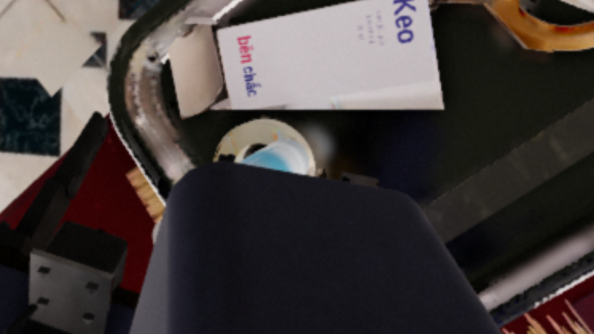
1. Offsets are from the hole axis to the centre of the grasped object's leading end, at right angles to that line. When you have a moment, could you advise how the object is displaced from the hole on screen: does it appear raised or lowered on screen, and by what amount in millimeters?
Raised, 7.9 mm

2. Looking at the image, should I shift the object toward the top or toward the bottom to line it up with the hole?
Shift it toward the bottom of the image.

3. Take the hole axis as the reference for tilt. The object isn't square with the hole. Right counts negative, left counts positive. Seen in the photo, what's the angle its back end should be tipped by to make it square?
-15°

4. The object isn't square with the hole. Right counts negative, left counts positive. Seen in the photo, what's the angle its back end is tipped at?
15°

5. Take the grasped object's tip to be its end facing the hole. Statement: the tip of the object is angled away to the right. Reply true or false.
true

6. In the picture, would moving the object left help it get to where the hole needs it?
Yes

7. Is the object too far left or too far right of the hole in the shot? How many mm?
Right, 15.6 mm

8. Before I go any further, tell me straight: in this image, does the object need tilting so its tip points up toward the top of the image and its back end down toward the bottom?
No

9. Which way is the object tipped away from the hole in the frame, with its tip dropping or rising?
rising
